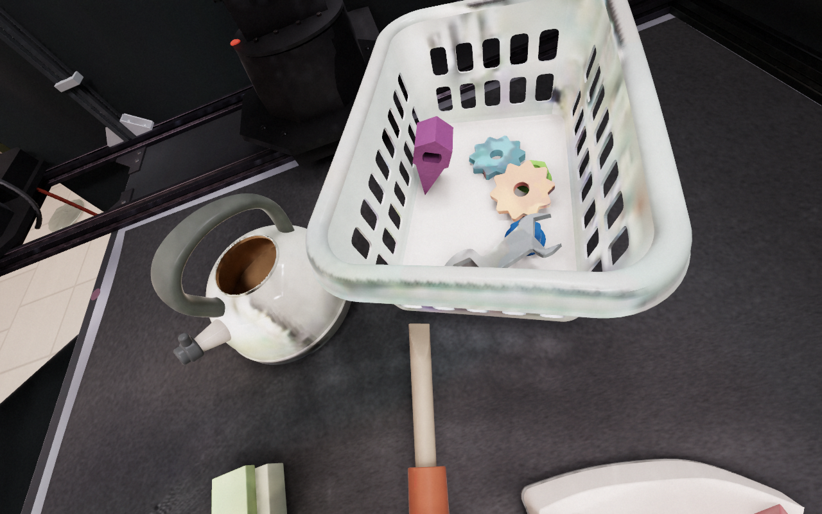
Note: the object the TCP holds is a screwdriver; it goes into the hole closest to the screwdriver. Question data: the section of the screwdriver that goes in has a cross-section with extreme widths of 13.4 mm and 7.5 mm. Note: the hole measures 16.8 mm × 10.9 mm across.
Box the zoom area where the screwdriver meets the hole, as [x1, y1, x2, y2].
[240, 40, 650, 450]
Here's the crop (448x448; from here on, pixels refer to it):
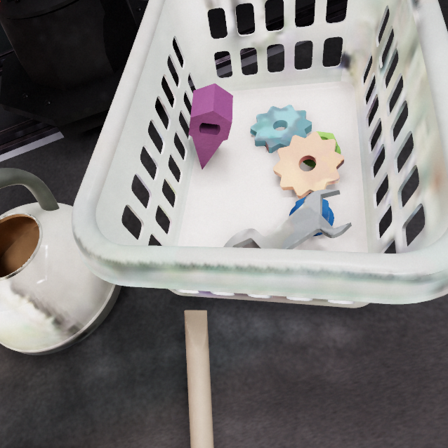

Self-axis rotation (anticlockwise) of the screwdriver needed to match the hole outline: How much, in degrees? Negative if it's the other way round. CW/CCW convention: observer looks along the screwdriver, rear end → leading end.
2

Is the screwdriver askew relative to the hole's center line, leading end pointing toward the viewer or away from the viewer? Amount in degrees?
3° away

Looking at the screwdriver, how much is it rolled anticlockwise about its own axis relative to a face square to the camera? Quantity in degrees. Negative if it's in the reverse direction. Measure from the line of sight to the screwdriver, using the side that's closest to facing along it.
-9

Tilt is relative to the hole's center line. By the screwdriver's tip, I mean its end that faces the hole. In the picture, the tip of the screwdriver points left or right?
left

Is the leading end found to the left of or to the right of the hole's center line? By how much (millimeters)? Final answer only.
0.4 mm left
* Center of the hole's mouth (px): [209, 128]
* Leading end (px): [195, 310]
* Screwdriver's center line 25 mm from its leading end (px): [197, 353]
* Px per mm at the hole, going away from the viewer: 0.9
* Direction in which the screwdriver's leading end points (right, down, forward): [-0.03, -0.85, 0.53]
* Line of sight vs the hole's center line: 44°
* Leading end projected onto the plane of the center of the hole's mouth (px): [209, 127]
